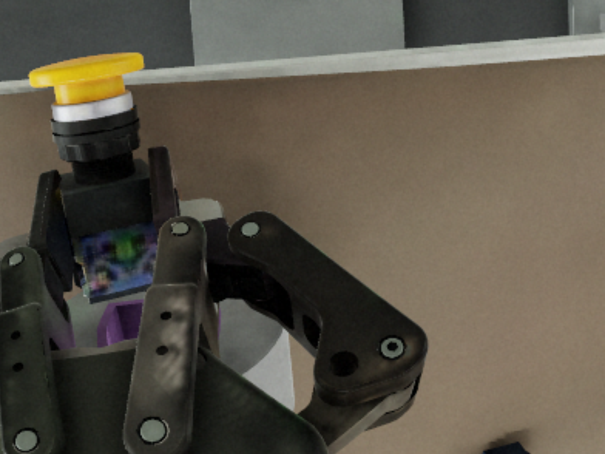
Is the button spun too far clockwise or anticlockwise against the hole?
anticlockwise
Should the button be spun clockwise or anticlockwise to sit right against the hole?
clockwise
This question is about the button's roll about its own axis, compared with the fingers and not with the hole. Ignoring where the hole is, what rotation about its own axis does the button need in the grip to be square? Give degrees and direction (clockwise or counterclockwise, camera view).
16.8° clockwise
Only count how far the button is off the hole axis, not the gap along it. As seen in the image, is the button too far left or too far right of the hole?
Too far left
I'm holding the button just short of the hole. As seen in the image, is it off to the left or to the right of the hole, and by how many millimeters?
To the left, 8.0 mm
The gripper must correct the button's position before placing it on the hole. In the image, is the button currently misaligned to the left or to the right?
To the left
